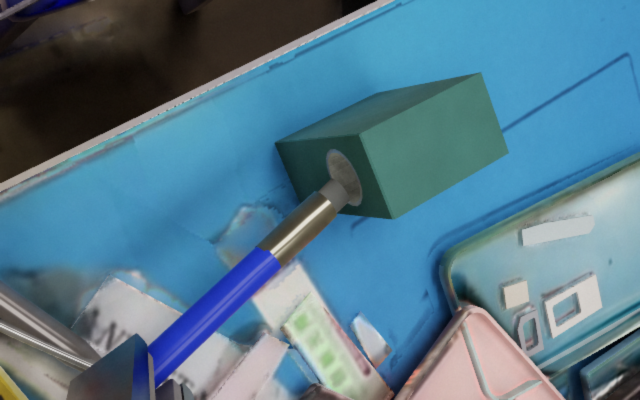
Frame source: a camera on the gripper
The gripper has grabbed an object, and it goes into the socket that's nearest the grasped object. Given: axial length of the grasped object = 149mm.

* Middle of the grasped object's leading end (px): (340,190)
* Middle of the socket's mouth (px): (343,177)
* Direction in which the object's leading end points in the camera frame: [0.69, -0.64, 0.33]
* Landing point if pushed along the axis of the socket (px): (348,185)
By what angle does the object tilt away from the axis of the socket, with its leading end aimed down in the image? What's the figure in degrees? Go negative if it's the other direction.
-13.9
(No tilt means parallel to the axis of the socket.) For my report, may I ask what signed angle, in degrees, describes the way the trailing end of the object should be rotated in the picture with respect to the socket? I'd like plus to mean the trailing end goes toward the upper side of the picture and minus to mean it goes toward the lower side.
+13.9°
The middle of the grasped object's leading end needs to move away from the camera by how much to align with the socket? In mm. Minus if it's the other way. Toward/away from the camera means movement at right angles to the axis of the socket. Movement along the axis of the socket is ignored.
0.5
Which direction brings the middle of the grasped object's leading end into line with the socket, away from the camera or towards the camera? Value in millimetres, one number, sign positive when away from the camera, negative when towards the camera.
0.5
